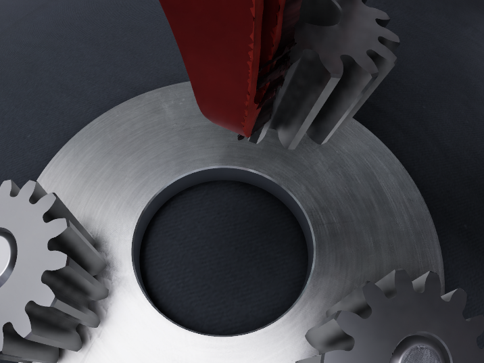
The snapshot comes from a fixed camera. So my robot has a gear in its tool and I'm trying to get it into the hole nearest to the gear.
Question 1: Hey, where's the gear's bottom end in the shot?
[274, 80]

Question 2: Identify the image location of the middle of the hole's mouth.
[223, 242]

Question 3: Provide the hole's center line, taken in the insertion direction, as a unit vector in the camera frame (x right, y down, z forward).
[-0.07, 0.35, 0.94]

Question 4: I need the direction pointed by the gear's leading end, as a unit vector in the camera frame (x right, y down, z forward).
[-0.21, 0.21, 0.96]

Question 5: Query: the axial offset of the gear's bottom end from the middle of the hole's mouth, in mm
29

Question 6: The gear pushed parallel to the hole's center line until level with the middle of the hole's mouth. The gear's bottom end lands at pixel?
[263, 149]

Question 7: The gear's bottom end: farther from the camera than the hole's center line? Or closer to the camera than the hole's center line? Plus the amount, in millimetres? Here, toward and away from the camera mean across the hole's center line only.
33 mm farther

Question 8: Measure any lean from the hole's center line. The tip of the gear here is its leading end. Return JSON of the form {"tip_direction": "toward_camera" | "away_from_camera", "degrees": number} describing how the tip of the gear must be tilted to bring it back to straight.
{"tip_direction": "toward_camera", "degrees": 7}

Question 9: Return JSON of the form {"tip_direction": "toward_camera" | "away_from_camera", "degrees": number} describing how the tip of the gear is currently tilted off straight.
{"tip_direction": "away_from_camera", "degrees": 7}

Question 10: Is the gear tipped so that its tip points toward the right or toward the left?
Its tip points toward the left.

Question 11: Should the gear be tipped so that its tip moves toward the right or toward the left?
Its tip should move toward the right.
